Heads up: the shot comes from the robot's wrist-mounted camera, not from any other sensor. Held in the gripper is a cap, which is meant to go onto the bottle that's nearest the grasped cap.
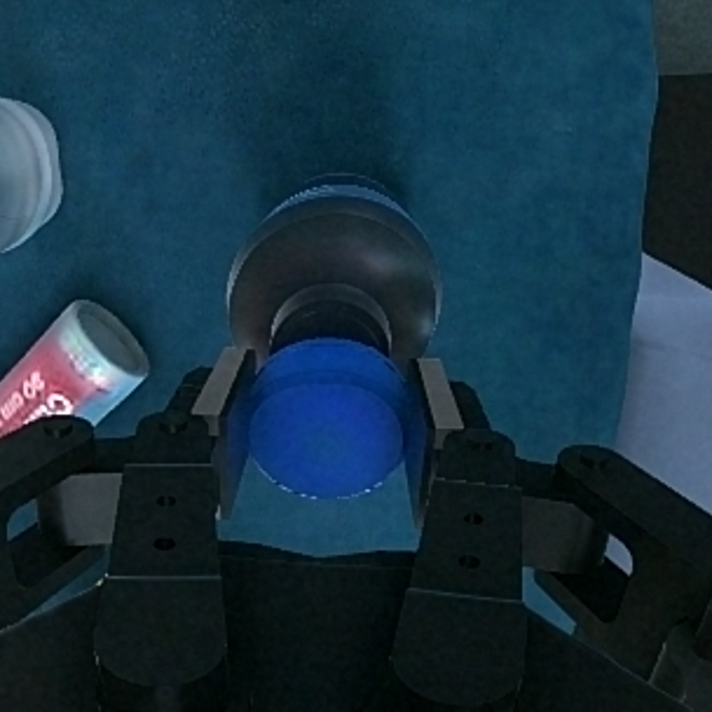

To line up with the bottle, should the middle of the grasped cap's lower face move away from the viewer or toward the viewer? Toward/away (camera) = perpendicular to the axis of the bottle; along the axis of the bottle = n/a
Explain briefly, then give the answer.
Leading end at (328, 402), bottle at (329, 360)
Gap along the axis ≈ 7.9 mm
Pushed straight on, it lands at (329, 388)
Its miss has a component of 27.6 px away from the viewer
Scale that way ≈ 4.04 px/mm
Offset = 27.6 / 4.04 = 6.8 mm
=> toward
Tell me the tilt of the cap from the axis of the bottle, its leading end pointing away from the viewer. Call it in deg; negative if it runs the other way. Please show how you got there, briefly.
If it were straight, the cap would be seen about 25° from end-on
It's seen about 32° from end-on
Its tail end leans 32 - 25 = 7° away from the viewer, so its leading end points toward the viewer
=> -7
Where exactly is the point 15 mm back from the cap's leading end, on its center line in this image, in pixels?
(327, 442)
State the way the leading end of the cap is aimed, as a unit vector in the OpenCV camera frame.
[0.00, -0.29, 0.96]
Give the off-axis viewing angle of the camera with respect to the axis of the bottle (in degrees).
21°
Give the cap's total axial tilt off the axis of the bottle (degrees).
7°
